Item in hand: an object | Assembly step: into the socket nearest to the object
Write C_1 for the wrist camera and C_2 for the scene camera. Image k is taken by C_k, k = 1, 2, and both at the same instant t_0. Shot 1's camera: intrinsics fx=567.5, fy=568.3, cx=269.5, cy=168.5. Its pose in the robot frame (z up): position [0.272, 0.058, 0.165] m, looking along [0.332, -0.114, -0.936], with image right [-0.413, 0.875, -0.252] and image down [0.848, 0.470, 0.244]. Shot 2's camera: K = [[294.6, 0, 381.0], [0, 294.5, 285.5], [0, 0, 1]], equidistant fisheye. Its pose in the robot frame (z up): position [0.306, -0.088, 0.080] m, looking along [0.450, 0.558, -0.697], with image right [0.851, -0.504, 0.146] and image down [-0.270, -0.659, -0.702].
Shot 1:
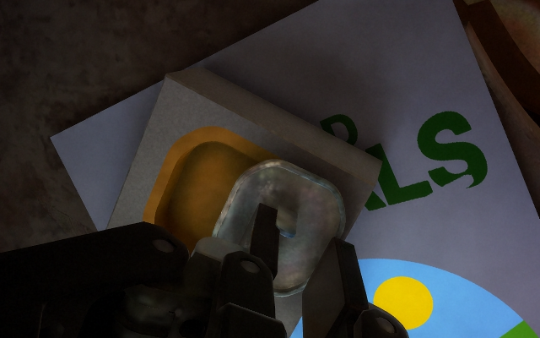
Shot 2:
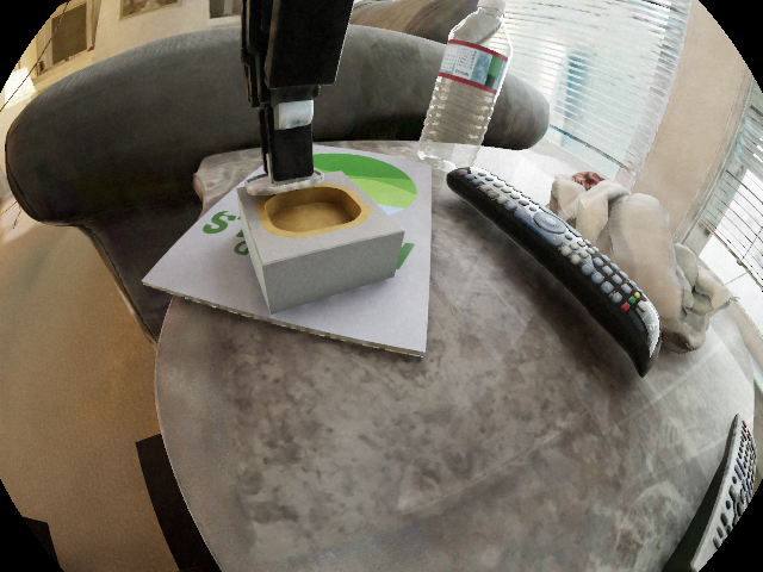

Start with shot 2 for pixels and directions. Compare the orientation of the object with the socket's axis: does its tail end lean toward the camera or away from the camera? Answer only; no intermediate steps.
away

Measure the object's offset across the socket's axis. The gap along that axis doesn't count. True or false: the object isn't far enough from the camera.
False

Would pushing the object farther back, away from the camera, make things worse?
Yes

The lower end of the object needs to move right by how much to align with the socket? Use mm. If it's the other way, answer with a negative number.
14.3

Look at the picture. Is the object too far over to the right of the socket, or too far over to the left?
left

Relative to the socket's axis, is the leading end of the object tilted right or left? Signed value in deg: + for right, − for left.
5

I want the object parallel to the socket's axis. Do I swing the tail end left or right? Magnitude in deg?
right, 5 degrees
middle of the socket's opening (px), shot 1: [219, 217]
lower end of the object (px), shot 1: [278, 227]
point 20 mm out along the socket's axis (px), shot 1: [195, 240]
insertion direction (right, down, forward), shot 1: [0.25, -0.24, 0.94]
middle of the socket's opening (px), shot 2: [312, 206]
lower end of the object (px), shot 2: [283, 182]
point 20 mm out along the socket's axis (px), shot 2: [313, 168]
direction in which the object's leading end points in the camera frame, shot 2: [-0.02, 0.81, 0.59]
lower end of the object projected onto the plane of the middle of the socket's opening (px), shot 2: [284, 193]
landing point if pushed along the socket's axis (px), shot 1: [283, 220]
